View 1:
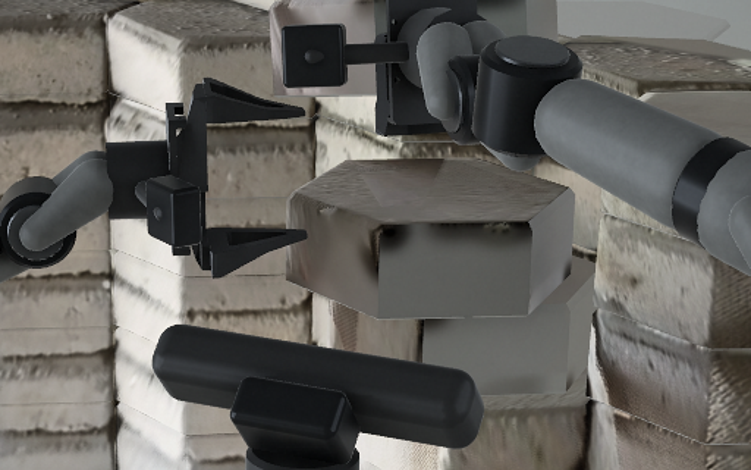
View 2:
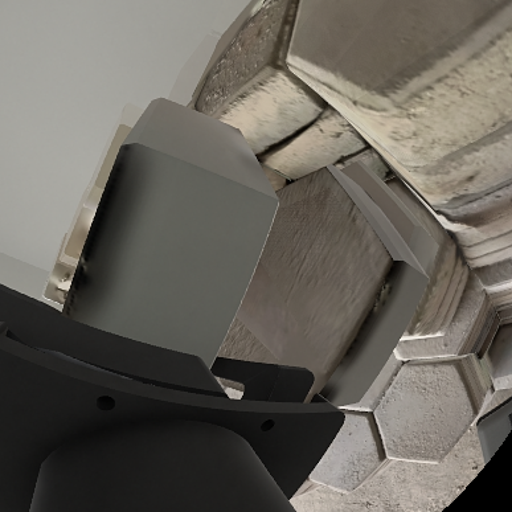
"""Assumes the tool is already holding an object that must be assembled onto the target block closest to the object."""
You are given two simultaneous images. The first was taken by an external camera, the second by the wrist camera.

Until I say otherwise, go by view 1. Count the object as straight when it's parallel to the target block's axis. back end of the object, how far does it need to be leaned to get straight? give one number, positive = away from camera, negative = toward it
-11°

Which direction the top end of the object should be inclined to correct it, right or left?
It should be inclined to the right.

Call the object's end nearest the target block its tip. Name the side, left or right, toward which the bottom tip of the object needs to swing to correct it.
left

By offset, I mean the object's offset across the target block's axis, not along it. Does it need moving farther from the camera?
No.

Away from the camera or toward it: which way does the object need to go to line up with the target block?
toward

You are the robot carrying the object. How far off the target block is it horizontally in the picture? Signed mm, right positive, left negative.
-14 mm

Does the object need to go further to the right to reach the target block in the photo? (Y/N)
Y
